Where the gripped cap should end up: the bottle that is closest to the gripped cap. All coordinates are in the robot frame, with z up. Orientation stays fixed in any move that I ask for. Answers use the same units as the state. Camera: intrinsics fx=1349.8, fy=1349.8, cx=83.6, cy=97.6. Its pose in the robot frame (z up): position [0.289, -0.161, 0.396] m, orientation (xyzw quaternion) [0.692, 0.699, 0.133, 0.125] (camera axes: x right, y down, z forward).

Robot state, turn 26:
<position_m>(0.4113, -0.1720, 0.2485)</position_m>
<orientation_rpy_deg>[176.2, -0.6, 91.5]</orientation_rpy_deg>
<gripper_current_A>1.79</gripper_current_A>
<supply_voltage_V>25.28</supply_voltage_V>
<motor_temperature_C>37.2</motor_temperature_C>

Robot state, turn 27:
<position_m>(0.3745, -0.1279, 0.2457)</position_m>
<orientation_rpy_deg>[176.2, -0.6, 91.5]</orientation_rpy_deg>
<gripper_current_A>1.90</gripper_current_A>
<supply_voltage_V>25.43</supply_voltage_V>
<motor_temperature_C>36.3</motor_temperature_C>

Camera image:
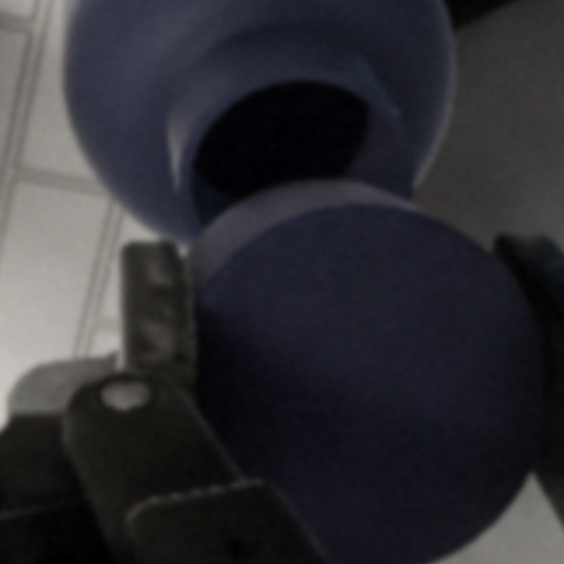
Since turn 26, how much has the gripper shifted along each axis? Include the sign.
(-0.0368, 0.0441, -0.0028)

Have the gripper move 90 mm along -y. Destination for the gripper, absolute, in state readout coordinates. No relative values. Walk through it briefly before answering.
Now at (0.3745, -0.1279, 0.2457)
Move by (0.0000, -0.0900, 0.0000)
x: 0.3745 + 0.0000 = 0.3745
y: -0.1279 - 0.0900 = -0.2179
z: 0.2457 + 0.0000 = 0.2457
=> (0.3745, -0.2179, 0.2457)
